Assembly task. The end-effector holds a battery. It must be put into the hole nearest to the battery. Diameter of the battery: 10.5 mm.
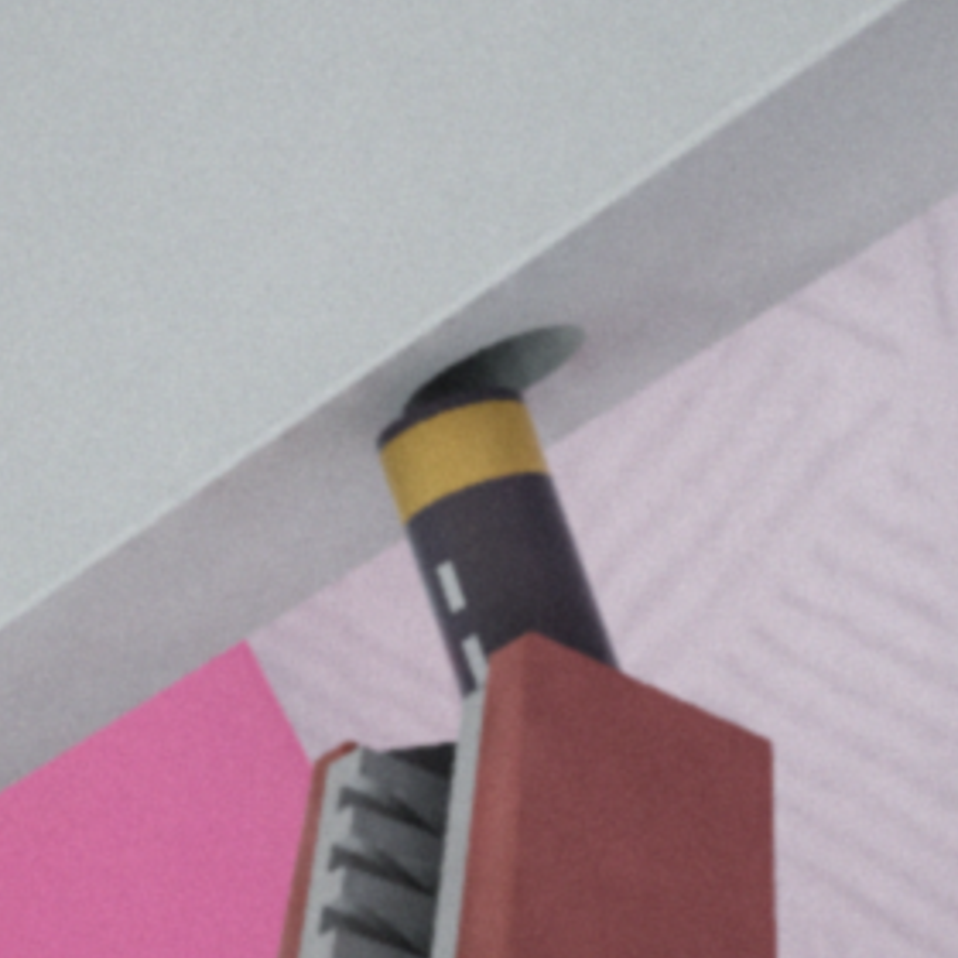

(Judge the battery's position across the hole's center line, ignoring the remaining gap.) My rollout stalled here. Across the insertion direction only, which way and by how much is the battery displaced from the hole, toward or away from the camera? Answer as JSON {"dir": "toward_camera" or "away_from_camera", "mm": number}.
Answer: {"dir": "toward_camera", "mm": 3.1}
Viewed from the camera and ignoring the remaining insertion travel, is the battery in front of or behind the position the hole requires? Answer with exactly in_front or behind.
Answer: in_front
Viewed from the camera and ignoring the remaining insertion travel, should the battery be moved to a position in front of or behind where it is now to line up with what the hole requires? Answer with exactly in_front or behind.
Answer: behind
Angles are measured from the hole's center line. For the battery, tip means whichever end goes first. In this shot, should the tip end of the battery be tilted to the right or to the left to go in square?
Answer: It should be tilted to the left.
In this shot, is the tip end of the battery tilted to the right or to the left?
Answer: It's tilted to the right.
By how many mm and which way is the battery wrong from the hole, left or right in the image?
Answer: 3.9 mm left
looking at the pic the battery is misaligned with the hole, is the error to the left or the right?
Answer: to the left
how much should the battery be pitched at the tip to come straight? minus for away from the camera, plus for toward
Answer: +4°
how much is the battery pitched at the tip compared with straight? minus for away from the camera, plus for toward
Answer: -4°
